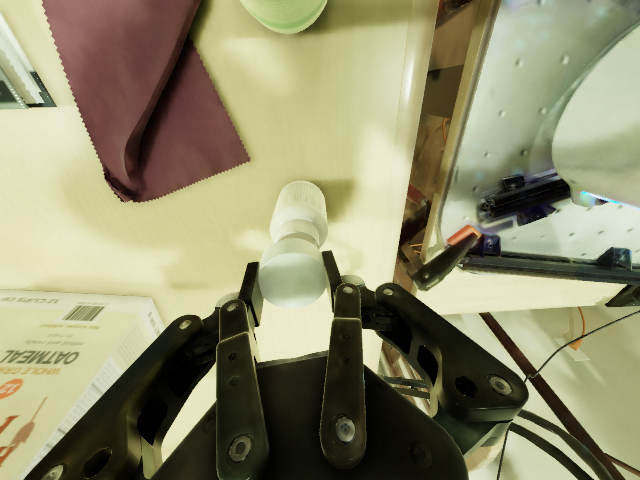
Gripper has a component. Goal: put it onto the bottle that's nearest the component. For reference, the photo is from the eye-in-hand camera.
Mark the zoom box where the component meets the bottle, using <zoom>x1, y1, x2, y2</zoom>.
<zoom>250, 210, 360, 320</zoom>
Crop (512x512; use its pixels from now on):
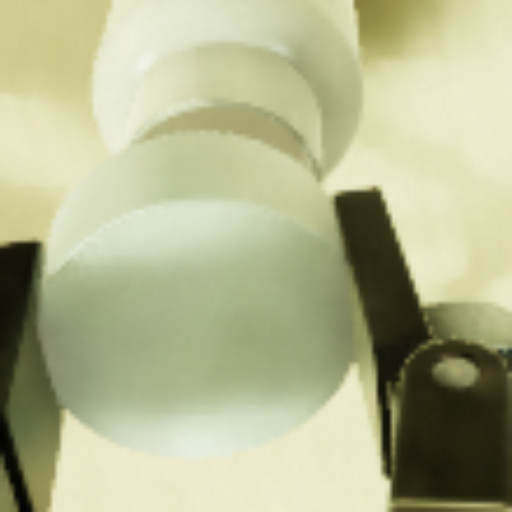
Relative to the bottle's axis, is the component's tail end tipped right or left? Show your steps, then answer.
Leading end at (198, 261)
10 mm back along its center line: (201, 302)
If it were straight, that would be at (193, 308)
The difference has a component of 6.8 px right
At about 7.11 px/mm, that's 6.8 / 7.11 = 1.0 mm
Its tail end leans asin(1.0 / 10) = 6° that way, so its leading end points left
=> Right
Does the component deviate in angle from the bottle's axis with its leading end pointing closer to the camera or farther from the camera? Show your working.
Leading end at (198, 261)
10 mm back along its center line: (201, 302)
If it were straight, that would be at (193, 308)
The difference has a component of 5.9 px closer to the camera
At about 5.2 px/mm, that's 5.9 / 5.2 = 1.1 mm
Its tail end leans asin(1.1 / 10) = 6° that way, so its leading end points farther from the camera
=> Farther
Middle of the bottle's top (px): (220, 186)
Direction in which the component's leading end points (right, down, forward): [-0.14, -0.47, 0.87]
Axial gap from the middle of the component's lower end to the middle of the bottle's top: 18.7 mm
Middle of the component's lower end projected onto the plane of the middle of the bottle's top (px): (207, 187)
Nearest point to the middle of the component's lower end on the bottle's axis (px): (213, 261)
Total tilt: 9°
